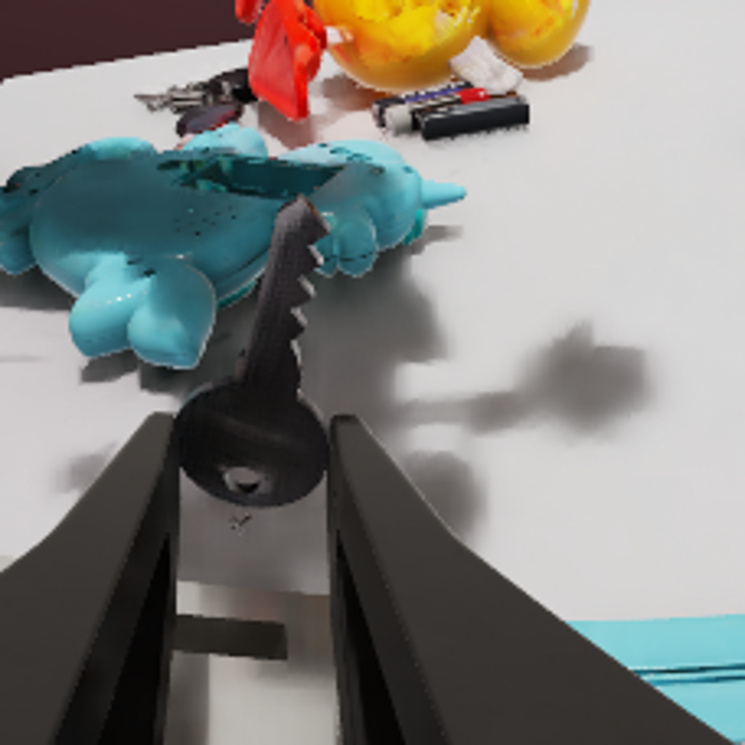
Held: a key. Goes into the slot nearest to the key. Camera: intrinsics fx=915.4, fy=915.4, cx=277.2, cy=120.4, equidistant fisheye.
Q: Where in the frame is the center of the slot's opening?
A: [203, 634]

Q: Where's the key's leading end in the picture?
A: [238, 500]

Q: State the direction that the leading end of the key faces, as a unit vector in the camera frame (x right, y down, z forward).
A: [-0.19, 0.94, 0.29]

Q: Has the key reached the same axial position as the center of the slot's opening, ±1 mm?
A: no

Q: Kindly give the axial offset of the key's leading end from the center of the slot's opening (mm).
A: 30.1

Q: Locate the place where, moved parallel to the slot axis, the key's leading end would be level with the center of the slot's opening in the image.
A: [207, 636]

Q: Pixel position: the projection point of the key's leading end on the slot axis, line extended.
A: [233, 498]

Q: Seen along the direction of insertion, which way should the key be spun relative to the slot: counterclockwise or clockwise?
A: It should be spun counterclockwise.

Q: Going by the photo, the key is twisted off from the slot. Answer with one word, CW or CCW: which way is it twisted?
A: CW

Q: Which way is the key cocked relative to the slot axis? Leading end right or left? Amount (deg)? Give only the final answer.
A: 0 degrees

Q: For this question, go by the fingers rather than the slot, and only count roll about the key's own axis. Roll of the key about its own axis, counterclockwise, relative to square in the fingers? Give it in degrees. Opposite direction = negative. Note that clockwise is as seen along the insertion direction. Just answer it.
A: -9

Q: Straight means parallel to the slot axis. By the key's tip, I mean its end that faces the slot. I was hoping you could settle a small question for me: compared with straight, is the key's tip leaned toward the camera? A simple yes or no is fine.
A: Yes

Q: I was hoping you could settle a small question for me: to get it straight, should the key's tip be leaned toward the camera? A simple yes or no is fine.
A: No
